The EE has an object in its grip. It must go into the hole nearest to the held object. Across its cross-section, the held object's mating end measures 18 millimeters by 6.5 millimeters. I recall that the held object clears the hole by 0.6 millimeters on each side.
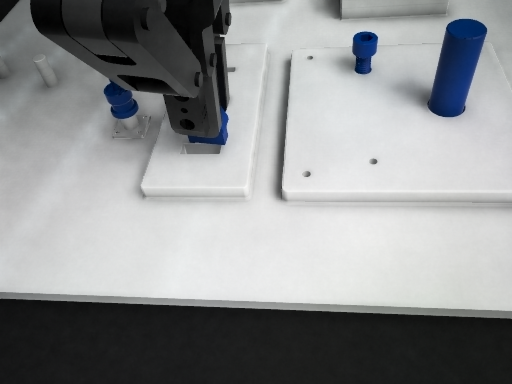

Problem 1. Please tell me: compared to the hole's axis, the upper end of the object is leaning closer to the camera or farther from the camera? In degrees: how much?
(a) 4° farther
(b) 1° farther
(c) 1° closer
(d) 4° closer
d
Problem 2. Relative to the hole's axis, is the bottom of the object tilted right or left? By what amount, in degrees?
right, 1°
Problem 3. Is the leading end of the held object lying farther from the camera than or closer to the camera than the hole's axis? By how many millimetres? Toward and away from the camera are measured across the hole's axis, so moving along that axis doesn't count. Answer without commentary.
farther, 3.2 mm
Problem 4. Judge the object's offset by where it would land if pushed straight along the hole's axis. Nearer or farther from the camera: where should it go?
nearer
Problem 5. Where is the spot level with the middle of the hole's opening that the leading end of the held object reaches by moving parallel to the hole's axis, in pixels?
x=209, y=141
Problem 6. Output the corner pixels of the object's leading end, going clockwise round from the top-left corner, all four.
x=193, y=132, x=228, y=135, x=225, y=145, x=189, y=142
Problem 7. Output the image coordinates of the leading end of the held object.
x=208, y=138
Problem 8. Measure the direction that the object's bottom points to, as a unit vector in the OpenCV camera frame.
[0.10, 0.60, 0.80]
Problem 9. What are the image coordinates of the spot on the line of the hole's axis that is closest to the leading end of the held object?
x=200, y=145
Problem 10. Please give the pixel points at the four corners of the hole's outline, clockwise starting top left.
x=182, y=143, x=221, y=142, x=219, y=153, x=179, y=154
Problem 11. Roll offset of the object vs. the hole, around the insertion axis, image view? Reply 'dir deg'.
cw 7
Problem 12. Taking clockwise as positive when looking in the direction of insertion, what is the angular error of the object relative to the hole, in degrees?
7°
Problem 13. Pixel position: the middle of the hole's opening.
x=200, y=148
